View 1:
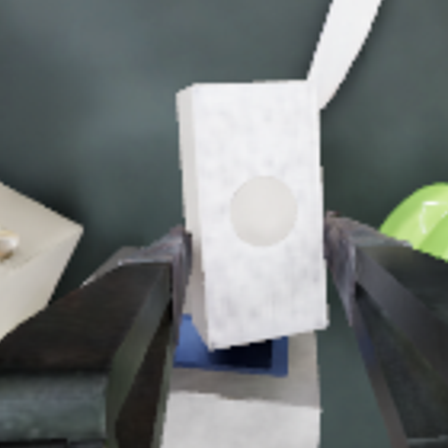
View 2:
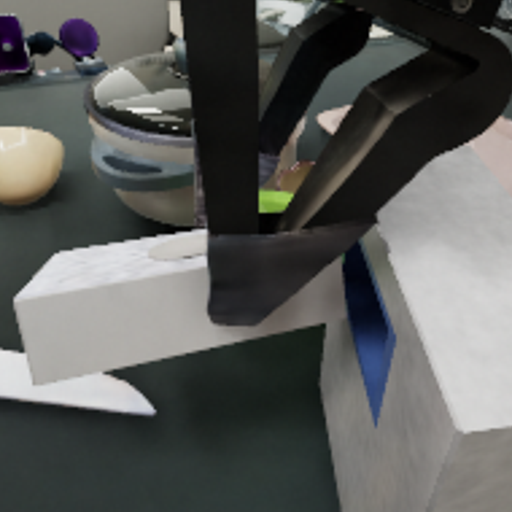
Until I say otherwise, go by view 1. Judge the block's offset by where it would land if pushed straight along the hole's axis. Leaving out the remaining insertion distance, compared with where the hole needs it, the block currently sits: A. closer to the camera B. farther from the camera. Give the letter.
A
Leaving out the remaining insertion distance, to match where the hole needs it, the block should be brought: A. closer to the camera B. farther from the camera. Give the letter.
B
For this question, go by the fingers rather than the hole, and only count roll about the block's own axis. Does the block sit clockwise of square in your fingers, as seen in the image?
No
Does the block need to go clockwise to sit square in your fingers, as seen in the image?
Yes
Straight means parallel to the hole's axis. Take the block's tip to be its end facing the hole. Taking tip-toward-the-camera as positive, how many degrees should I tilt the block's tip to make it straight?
-5.0 degrees
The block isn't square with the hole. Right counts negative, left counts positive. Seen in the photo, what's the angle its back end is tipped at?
5.7°
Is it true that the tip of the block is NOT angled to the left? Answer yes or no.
yes
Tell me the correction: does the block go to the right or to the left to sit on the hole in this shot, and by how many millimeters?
To the left, 16.4 millimeters
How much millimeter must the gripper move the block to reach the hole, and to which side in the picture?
16.4 mm to the left
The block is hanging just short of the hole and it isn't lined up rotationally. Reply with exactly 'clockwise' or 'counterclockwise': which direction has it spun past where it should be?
counterclockwise
